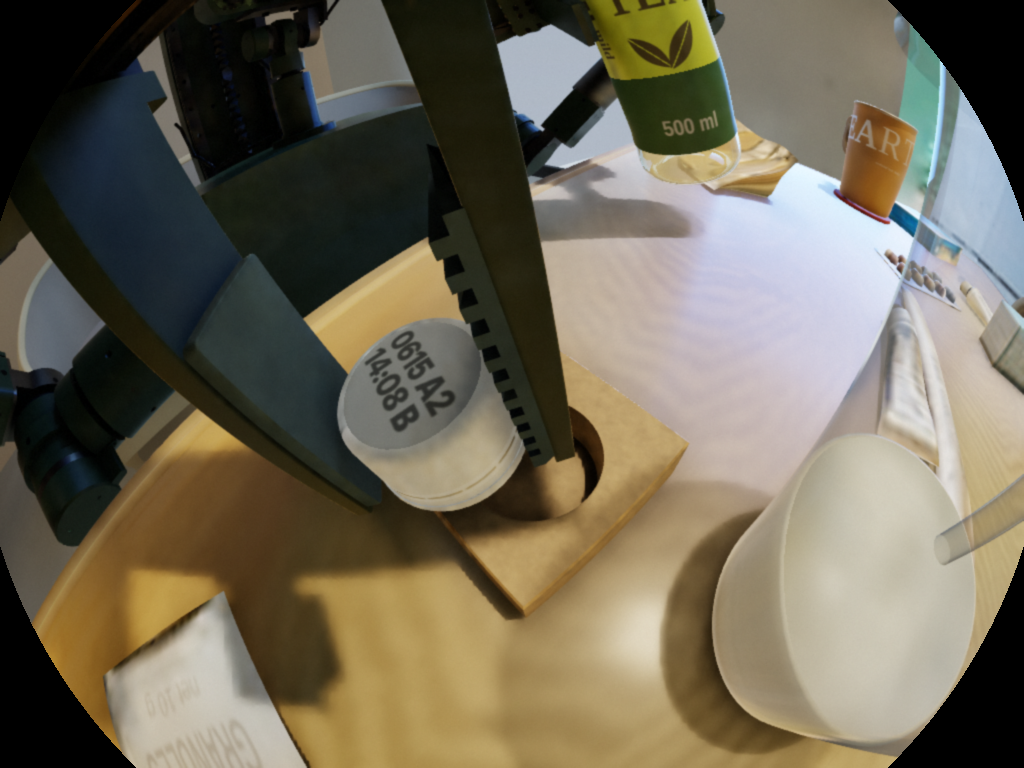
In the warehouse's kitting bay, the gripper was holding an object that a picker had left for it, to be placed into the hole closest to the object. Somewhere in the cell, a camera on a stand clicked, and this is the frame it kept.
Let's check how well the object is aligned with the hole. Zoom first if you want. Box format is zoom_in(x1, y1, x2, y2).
zoom_in(180, 248, 700, 768)
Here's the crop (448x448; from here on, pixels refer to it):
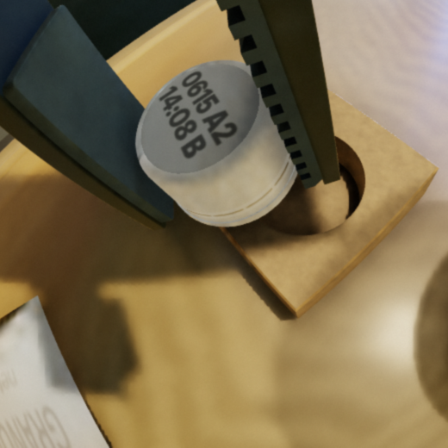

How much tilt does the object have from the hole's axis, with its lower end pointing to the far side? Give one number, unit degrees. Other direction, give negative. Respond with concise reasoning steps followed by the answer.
Lower end at (234, 162)
10 mm back along its center line: (216, 140)
If it were straight, that would be at (224, 135)
The difference has a component of 2.4 px to the near side
At about 3.69 px/mm, that's 2.4 / 3.69 = 0.7 mm
Its upper end leans asin(0.7 / 10) = 4° that way, so its lower end points to the far side
So: 4

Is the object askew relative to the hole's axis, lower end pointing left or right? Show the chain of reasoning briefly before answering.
Lower end at (234, 162)
10 mm back along its center line: (216, 140)
If it were straight, that would be at (224, 135)
The difference has a component of 8.9 px left
At about 4.74 px/mm, that's 8.9 / 4.74 = 1.9 mm
Its upper end leans asin(1.9 / 10) = 11° that way, so its lower end points right
So: right

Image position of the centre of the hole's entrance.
(303, 176)

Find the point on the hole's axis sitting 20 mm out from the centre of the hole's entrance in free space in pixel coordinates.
(300, 128)

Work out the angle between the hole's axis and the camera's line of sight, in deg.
31

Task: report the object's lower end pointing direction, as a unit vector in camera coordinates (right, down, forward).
[0.24, 0.57, 0.79]

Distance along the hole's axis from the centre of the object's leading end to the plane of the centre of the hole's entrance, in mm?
11.9 mm

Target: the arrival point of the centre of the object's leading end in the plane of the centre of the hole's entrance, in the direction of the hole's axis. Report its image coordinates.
(243, 187)
